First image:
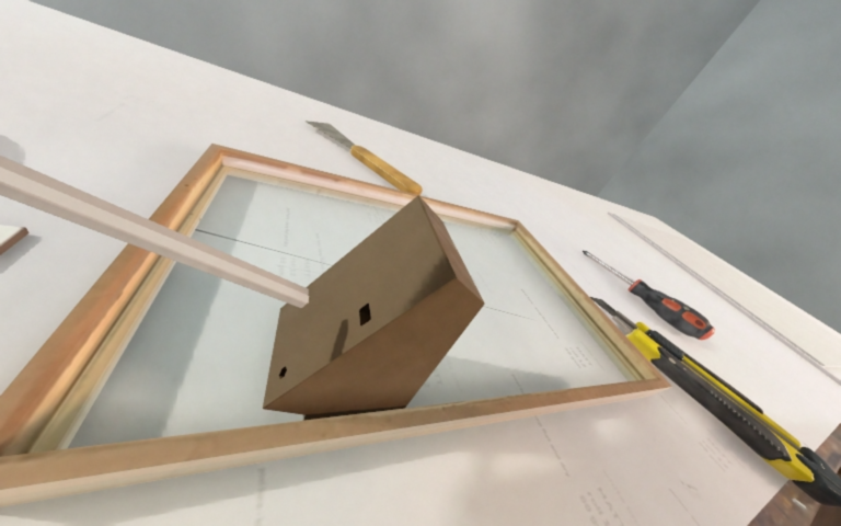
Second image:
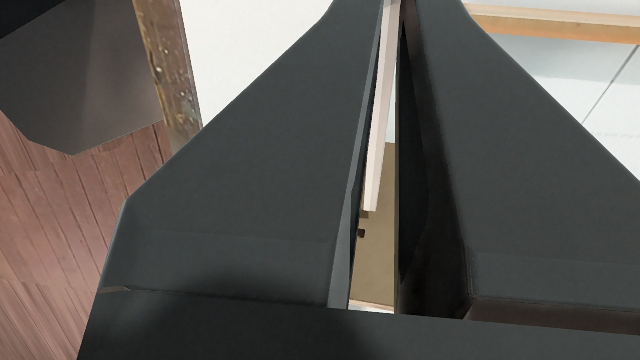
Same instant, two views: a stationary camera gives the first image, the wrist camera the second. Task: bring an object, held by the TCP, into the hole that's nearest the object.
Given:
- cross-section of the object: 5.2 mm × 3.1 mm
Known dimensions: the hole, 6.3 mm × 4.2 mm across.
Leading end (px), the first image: (305, 298)
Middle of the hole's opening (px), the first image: (364, 314)
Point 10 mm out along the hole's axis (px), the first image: (338, 300)
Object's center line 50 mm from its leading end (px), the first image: (19, 182)
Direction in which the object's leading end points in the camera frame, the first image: [0.63, 0.45, 0.64]
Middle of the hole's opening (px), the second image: (357, 232)
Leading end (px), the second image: (369, 207)
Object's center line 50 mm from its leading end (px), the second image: (375, 154)
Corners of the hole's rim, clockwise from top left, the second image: (351, 227), (365, 229), (364, 238), (350, 236)
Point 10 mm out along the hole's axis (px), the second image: (358, 226)
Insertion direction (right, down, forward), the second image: [0.05, 0.36, 0.93]
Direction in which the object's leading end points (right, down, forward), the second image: [0.05, 0.41, 0.91]
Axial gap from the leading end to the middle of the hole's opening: 0.0144 m
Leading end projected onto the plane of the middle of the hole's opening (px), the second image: (368, 217)
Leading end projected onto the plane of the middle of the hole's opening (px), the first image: (345, 317)
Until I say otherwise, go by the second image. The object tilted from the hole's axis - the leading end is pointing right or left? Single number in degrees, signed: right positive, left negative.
+1
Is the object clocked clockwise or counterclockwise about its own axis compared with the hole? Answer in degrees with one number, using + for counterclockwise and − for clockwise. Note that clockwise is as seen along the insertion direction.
-3
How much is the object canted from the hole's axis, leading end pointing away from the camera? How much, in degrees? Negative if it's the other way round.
-3
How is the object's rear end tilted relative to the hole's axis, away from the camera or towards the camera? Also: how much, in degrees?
Away, 3 degrees
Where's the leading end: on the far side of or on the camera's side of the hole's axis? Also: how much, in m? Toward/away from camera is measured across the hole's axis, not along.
Far side, 0.0077 m
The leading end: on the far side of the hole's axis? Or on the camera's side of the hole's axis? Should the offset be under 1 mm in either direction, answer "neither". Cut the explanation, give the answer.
Far side
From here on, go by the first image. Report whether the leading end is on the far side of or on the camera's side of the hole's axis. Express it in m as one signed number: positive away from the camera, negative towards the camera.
+0.0081
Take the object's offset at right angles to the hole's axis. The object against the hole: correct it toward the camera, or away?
toward the camera
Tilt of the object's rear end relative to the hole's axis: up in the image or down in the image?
Down
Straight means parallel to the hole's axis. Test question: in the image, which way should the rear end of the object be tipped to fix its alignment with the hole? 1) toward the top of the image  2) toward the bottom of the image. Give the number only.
1
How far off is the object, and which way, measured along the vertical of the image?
3.2 mm toward the bottom
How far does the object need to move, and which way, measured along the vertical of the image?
3.2 mm toward the top
